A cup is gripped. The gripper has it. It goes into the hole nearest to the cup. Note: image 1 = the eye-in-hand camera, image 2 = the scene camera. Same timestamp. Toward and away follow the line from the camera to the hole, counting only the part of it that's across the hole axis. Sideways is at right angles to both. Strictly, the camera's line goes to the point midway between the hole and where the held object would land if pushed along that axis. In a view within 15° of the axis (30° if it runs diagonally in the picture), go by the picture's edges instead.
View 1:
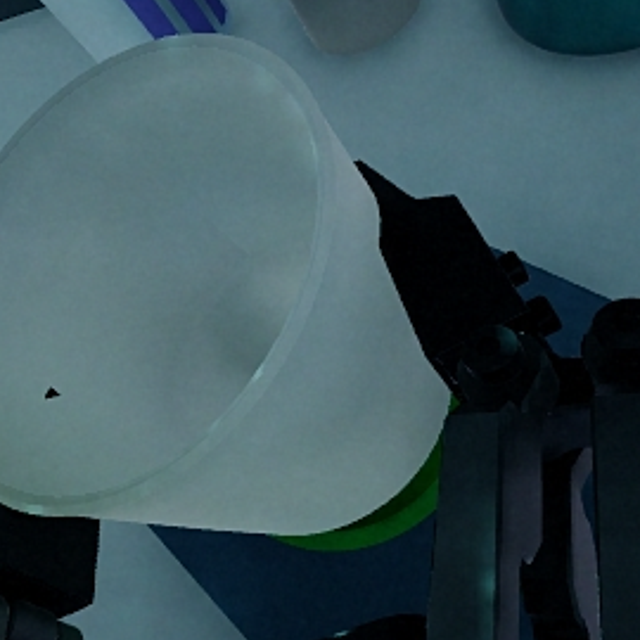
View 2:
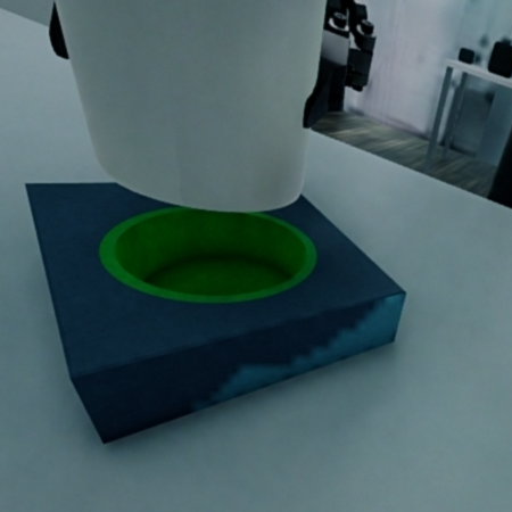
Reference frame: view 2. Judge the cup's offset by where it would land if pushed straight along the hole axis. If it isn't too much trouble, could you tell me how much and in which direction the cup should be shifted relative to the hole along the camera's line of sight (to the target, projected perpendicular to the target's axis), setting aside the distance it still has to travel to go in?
7.5 mm toward the camera
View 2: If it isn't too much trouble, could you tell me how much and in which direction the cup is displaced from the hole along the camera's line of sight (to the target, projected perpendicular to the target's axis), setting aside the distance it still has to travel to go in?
7.5 mm away from the camera
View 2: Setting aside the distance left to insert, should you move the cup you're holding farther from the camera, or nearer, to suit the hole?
Nearer
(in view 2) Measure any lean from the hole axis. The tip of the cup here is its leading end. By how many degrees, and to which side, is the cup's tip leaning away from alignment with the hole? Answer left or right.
3 degrees, left
